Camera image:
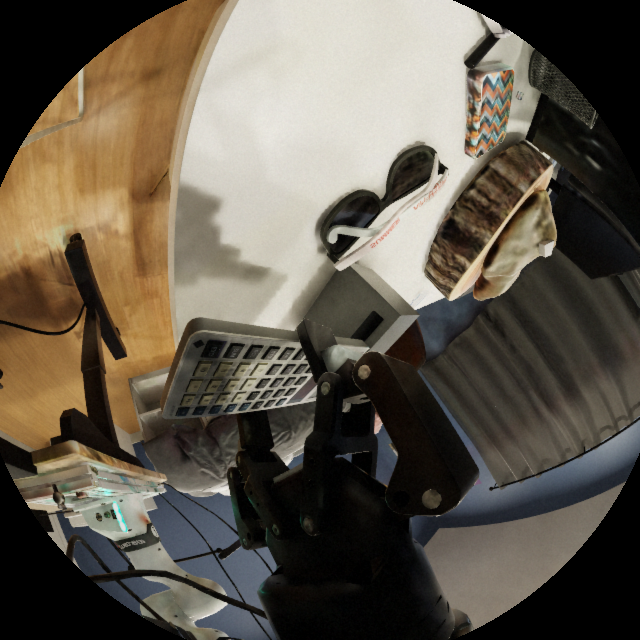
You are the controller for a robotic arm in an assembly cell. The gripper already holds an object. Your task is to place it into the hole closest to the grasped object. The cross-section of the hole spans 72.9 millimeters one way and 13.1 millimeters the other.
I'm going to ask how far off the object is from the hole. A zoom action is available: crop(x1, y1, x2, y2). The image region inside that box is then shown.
crop(150, 230, 450, 530)
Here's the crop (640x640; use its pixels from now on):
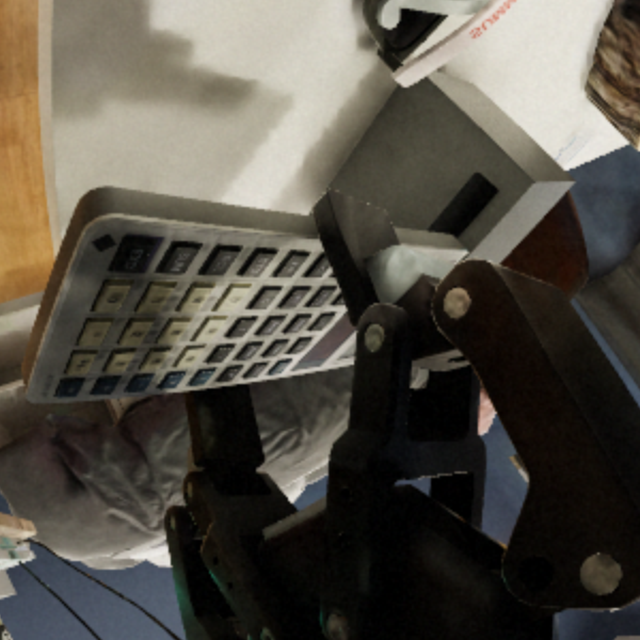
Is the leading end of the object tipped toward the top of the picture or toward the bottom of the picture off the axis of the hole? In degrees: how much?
down, 8.4 degrees
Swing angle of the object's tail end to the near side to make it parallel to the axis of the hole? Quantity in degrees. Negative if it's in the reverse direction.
-3.1
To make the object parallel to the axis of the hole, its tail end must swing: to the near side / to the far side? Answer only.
far side
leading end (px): (401,303)
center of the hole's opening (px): (436,240)
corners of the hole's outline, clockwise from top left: (477,168), (499,190), (397,303), (381,282)
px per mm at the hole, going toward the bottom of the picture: 2.3
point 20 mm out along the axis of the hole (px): (410,246)
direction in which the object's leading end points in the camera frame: [0.62, 0.13, 0.77]
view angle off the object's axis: 34.3 degrees
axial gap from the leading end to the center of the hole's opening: 29.8 mm
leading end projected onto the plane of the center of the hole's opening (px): (440,289)
